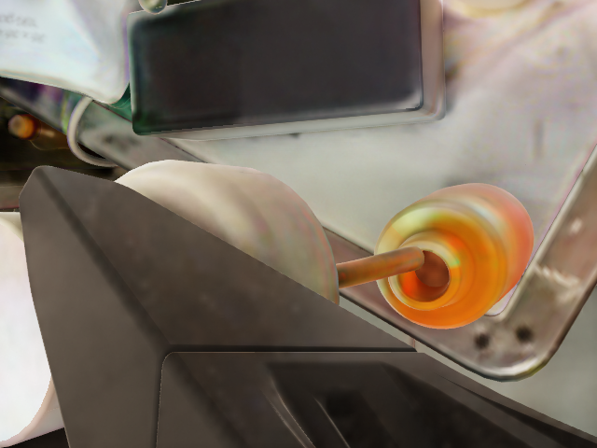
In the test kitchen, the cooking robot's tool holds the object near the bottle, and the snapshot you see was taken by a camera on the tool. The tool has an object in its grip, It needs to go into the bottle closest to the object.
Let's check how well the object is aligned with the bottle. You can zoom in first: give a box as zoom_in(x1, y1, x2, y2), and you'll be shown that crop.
zoom_in(330, 190, 480, 340)
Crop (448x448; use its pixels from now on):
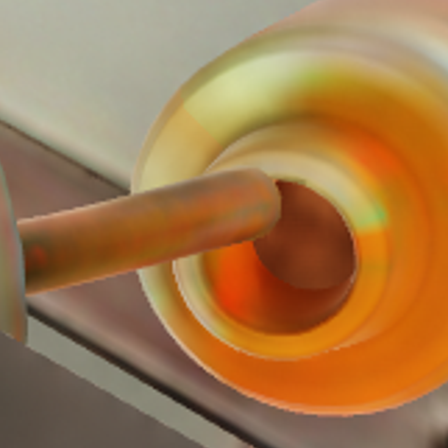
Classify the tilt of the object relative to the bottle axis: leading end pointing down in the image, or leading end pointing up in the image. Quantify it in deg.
4.9° down
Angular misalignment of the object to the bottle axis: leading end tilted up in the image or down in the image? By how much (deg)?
4.9° down
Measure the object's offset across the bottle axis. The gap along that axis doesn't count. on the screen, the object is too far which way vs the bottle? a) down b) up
b
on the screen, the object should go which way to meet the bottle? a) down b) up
a
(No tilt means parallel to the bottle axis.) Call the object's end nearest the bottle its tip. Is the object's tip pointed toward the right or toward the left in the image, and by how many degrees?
Toward the right, 5.5°
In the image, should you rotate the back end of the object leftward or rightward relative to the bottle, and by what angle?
Rightward, 5.5°
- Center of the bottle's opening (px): (276,255)
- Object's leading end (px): (249,202)
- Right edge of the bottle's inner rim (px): (355,261)
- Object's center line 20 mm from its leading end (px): (169,214)
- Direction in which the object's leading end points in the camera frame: [0.49, 0.00, 0.87]
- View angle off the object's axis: 19.4°
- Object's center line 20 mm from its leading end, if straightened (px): (191,237)
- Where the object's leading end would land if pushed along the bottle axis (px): (258,196)
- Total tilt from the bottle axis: 7.3°
